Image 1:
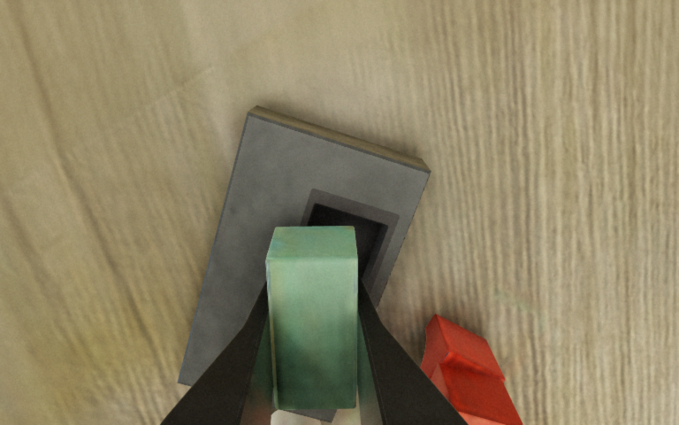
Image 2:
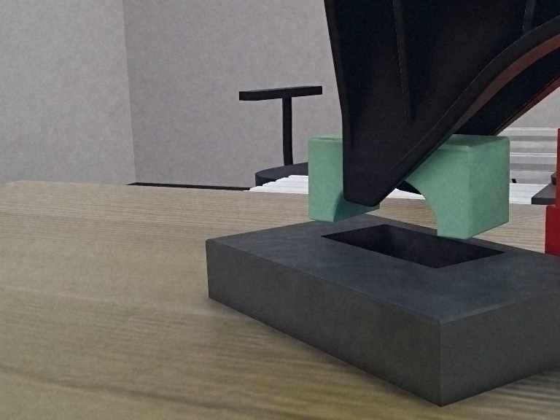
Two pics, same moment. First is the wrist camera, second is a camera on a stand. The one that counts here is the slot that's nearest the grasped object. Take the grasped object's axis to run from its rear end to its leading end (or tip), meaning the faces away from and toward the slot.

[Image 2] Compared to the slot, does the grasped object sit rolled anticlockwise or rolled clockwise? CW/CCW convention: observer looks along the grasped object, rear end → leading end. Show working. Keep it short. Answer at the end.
Across its leading end, its midline runs from x=332, y=212 to x=489, y=231
Matched to the slot, that would run from x=351, y=208 to x=471, y=236
So it's rolled about 18° anticlockwise
Answer: Anticlockwise

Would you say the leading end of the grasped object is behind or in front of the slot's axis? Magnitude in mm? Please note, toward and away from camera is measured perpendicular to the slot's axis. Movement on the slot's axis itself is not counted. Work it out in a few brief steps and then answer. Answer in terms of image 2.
Image 2: leading end at x=405, y=221, slot at x=407, y=243
Image 1: leading end at x=316, y=297, slot at x=328, y=281
Let g be the gap along the axis, d the offset away from image 2's camera, and s the offset to the right in image 2
s ≈ -0.4 mm
In image 2 it looks 7.6 mm out along the axis: 0.97 g + 0.23 d = 7.6
In image 1 it looks -4.4 mm across the axis (right is positive): 0.83 d + 0.56 s = -4.4
Solving: g = 9.0 mm, d = -5.0 mm
Answer: In front, 5.0 mm

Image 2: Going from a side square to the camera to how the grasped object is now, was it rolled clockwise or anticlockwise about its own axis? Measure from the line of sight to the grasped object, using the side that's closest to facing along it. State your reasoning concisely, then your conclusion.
Across its leading end, its midline runs from x=332, y=212 to x=489, y=231
Square to the camera, that would run from x=316, y=221 to x=498, y=221
So it's rolled about 31° clockwise
Answer: Clockwise
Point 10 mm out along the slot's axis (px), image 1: x=327, y=293
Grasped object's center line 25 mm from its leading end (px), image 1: x=314, y=333
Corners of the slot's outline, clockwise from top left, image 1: x=314, y=202, x=389, y=225, x=340, y=352, x=272, y=333
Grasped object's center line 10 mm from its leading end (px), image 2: x=405, y=191
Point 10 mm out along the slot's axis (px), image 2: x=407, y=215
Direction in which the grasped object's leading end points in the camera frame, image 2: [0.03, 0.98, 0.19]
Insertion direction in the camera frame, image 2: [0.04, 0.98, 0.19]
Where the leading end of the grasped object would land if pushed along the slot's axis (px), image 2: x=406, y=247
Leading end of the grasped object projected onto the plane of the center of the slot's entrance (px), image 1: x=317, y=286
